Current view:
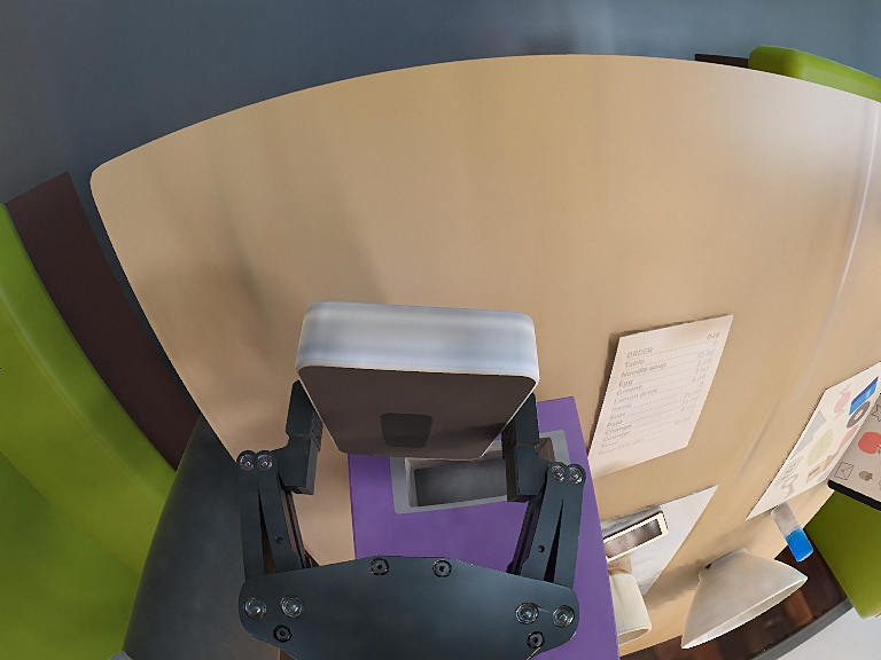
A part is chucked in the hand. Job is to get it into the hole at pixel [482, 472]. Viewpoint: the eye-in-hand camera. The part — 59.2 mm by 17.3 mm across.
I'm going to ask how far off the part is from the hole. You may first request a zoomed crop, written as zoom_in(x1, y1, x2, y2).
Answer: zoom_in(170, 60, 660, 550)
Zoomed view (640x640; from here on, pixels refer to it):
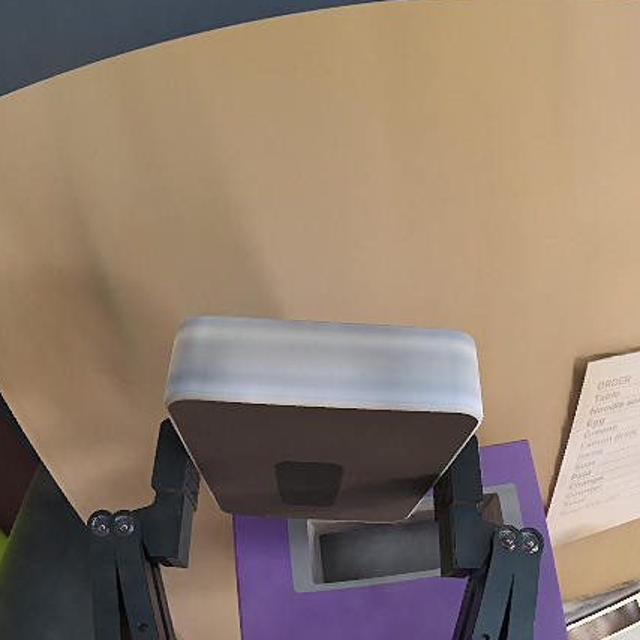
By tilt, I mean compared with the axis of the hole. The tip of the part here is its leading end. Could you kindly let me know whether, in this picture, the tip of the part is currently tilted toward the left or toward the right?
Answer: The tip is tilted toward the left.
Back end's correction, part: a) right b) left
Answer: b
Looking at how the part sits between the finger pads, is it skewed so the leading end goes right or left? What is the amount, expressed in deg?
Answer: Left, 0.1°
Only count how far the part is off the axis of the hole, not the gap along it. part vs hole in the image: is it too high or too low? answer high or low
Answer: high
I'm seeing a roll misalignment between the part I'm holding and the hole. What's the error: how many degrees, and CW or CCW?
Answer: 7.2° CW
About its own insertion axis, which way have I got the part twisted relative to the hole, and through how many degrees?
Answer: Clockwise, through 7.2 degrees.
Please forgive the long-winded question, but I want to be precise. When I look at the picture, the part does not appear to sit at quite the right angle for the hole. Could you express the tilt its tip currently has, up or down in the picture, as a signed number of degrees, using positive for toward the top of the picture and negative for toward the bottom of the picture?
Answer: -2.6°
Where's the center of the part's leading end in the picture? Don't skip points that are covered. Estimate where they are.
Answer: (314, 494)
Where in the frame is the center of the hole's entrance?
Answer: (408, 539)
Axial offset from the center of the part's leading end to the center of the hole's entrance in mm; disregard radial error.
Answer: Can't tell exactly when looking along the axis: about 0 to 13 mm. A look from the side would help.
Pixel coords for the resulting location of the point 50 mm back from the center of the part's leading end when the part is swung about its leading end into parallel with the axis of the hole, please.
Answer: (289, 447)
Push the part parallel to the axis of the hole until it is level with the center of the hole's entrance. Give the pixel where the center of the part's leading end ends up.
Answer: (316, 498)
